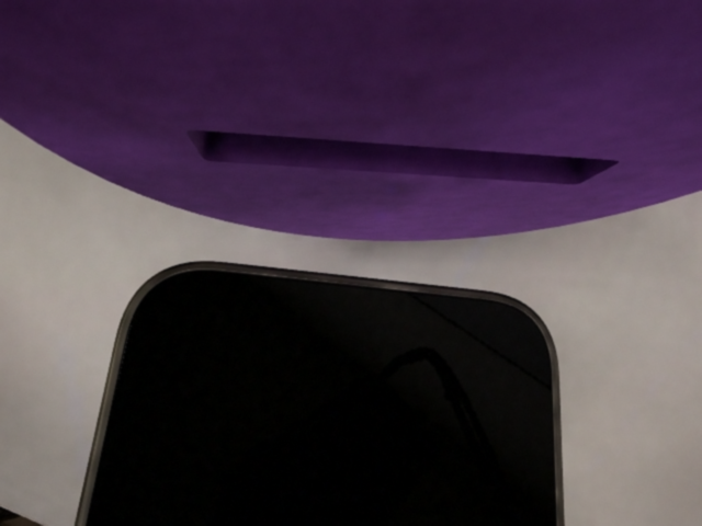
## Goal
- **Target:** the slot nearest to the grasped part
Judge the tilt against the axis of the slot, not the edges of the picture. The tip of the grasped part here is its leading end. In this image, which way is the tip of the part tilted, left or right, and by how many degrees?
Right, 3 degrees

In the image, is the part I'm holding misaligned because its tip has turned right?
Yes

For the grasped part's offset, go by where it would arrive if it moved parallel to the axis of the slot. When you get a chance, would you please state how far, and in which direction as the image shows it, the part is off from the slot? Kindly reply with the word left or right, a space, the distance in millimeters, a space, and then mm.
left 9.3 mm

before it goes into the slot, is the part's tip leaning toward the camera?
no

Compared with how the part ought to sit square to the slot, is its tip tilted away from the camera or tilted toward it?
Away from the camera

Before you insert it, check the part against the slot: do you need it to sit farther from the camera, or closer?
Closer
